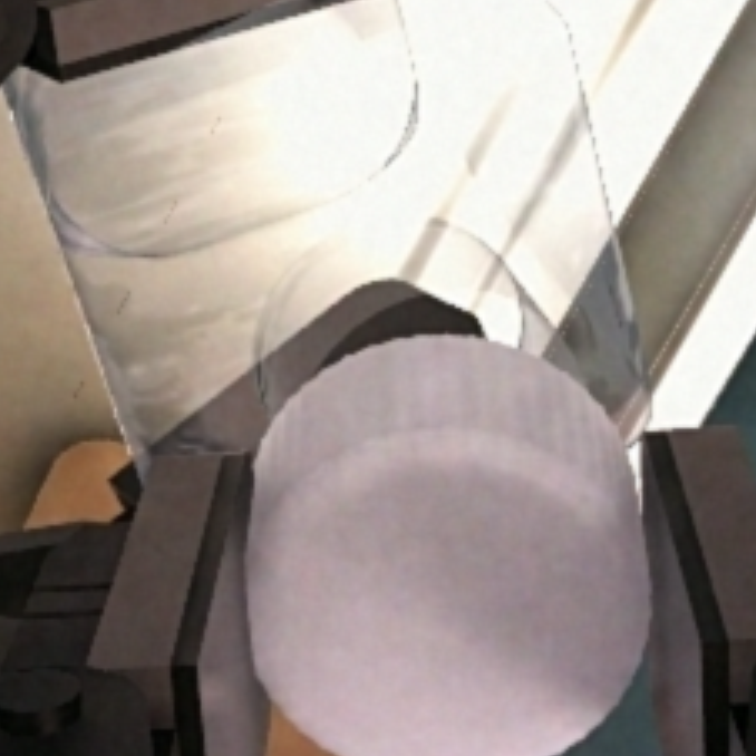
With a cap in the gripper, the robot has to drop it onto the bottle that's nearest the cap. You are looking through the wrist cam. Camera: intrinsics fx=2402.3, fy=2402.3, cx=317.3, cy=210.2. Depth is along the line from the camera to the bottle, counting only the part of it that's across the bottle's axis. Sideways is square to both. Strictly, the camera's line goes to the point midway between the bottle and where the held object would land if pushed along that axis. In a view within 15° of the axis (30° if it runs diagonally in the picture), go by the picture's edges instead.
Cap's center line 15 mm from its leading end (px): (444, 615)
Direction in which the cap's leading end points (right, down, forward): [0.04, -0.39, 0.92]
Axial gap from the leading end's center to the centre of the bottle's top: 27.0 mm
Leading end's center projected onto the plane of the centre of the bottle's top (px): (353, 353)
